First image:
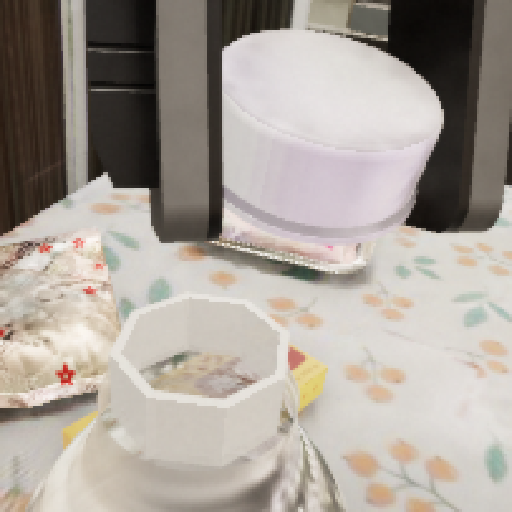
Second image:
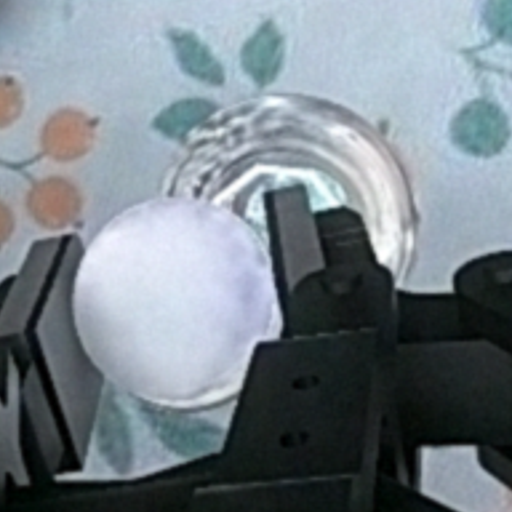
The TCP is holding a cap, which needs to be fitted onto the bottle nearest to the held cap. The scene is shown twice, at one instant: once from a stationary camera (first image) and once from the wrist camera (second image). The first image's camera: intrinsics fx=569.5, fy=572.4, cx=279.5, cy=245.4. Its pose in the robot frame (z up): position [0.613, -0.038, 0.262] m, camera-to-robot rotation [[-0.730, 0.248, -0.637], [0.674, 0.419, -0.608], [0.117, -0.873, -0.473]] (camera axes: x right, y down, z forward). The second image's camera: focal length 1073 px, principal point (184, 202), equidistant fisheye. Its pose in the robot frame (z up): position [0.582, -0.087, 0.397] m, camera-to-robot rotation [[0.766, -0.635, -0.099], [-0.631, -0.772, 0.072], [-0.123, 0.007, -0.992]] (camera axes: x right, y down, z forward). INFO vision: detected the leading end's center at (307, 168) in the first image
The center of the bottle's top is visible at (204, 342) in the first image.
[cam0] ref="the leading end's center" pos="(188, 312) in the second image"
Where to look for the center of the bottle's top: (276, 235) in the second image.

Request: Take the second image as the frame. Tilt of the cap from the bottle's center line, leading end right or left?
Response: Right

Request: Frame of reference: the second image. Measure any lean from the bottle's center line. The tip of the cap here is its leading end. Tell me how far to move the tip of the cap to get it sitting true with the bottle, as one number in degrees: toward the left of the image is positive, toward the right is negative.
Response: 3.0°

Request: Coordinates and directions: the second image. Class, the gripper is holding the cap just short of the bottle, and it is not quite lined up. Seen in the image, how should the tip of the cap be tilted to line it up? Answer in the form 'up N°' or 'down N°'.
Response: up 15.4°

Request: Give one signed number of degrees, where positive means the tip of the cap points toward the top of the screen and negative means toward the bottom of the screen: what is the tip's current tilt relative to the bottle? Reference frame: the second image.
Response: -15.4

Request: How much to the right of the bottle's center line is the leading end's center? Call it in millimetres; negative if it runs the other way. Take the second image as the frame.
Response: -12.7

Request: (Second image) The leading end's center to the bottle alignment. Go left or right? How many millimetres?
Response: Right, 12.7 mm

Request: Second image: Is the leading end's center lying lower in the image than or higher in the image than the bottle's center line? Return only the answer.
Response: Lower

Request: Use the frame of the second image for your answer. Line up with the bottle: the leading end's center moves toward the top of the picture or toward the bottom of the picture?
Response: Up
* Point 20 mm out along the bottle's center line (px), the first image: (212, 215)
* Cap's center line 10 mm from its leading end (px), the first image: (323, 107)
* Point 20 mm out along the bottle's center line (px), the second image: (272, 240)
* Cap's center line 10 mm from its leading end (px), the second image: (177, 301)
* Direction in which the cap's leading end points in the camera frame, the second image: [0.17, 0.26, 0.95]
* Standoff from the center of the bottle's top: 23.2 mm
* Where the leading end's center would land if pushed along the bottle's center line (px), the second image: (204, 298)
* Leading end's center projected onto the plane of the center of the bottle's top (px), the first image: (287, 303)

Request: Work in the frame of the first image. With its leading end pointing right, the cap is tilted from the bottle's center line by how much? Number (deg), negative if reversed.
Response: -4.1

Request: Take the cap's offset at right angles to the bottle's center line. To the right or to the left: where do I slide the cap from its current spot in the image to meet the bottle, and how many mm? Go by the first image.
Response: To the left, 11.9 mm

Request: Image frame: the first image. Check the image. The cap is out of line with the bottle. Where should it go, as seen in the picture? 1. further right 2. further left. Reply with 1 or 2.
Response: 2
